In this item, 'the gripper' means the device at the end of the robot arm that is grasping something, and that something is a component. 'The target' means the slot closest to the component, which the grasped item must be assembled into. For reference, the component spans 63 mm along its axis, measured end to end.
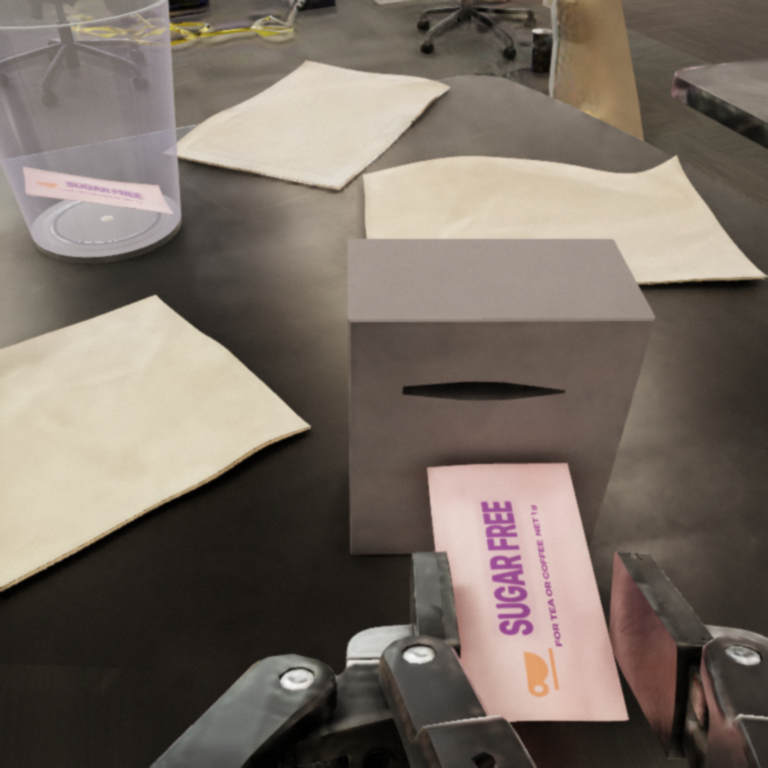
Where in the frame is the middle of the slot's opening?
(484, 391)
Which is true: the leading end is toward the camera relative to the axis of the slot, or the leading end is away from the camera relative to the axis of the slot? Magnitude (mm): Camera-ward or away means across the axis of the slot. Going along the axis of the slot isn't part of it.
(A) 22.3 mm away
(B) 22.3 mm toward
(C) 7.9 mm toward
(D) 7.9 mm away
A
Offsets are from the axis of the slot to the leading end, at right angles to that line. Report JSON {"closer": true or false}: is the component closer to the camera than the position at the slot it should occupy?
{"closer": false}
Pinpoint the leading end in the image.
(497, 464)
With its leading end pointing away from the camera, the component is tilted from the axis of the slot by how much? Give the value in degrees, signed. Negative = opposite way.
-8.5
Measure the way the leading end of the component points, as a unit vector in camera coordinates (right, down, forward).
[-0.04, -0.74, 0.67]
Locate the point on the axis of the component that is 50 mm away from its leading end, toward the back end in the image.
(529, 661)
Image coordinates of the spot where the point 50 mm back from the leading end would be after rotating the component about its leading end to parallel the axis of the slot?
(534, 643)
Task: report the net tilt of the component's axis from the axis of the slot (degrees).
8.8°
